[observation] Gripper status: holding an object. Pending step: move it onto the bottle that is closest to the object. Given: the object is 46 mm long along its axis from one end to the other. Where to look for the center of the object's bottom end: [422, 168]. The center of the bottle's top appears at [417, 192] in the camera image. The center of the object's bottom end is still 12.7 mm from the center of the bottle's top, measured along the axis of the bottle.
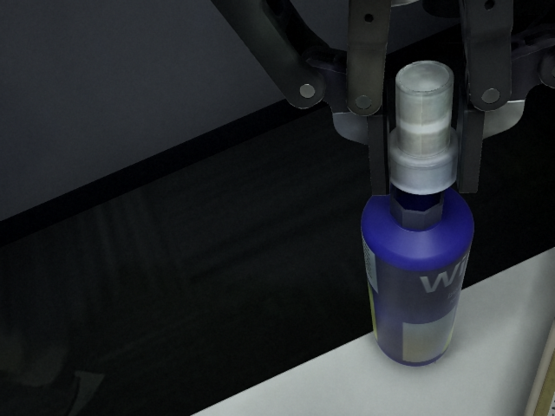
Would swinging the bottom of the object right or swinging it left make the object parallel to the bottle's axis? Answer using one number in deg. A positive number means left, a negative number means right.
1
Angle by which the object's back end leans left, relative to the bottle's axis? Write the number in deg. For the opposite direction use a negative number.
1
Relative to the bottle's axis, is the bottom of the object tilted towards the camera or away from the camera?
Towards
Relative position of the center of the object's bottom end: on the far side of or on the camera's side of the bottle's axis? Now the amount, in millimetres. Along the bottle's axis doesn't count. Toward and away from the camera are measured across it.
2.7 mm to the far side
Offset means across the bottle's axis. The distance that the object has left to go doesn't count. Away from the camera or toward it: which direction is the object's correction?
Toward the camera.
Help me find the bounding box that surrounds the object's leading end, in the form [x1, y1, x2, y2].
[386, 144, 459, 195]
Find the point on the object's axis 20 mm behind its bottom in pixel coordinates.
[422, 131]
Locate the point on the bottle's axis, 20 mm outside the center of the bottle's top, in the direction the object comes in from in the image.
[419, 161]
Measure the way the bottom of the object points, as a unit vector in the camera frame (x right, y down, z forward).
[0.20, 0.64, 0.74]
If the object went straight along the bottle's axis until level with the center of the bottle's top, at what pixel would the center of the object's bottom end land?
[420, 187]
